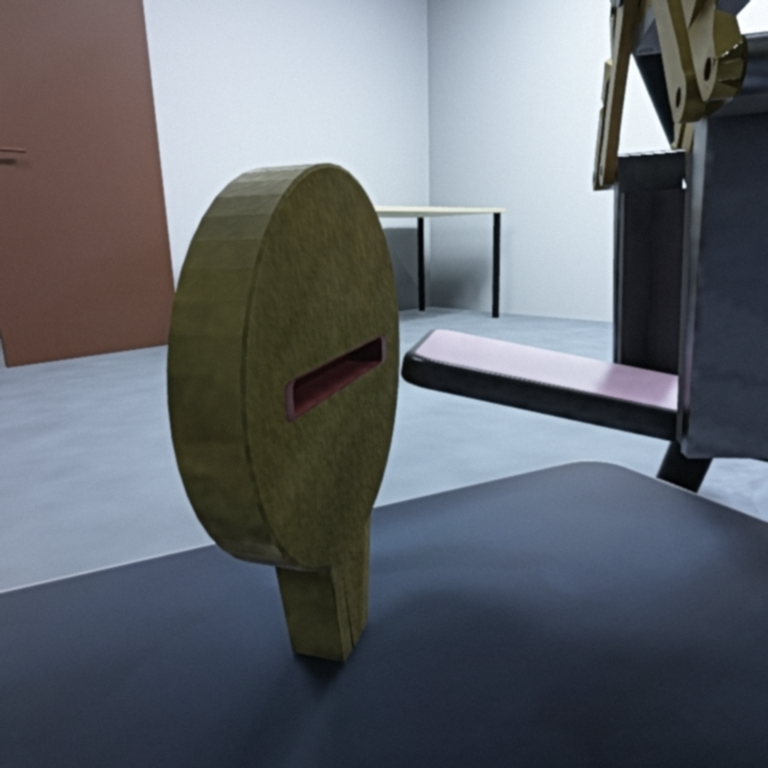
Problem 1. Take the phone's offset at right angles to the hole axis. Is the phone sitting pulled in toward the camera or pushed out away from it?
Pushed out away from the camera, 9 mm.
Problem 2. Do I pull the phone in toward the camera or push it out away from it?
Pull it in toward the camera, 9 mm.
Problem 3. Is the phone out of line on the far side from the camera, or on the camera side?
On the far side from the camera, 9 mm.
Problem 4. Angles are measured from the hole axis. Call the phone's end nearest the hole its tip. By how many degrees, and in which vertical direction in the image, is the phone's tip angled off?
9.8° up
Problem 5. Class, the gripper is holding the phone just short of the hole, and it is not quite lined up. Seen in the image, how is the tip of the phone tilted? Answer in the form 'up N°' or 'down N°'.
up 9.8°
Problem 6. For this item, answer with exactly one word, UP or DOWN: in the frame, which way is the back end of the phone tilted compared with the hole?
DOWN
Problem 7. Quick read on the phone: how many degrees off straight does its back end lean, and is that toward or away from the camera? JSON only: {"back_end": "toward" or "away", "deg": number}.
{"back_end": "away", "deg": 8.9}
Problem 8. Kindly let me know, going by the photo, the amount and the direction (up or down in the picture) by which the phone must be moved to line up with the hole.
Down, 7 mm
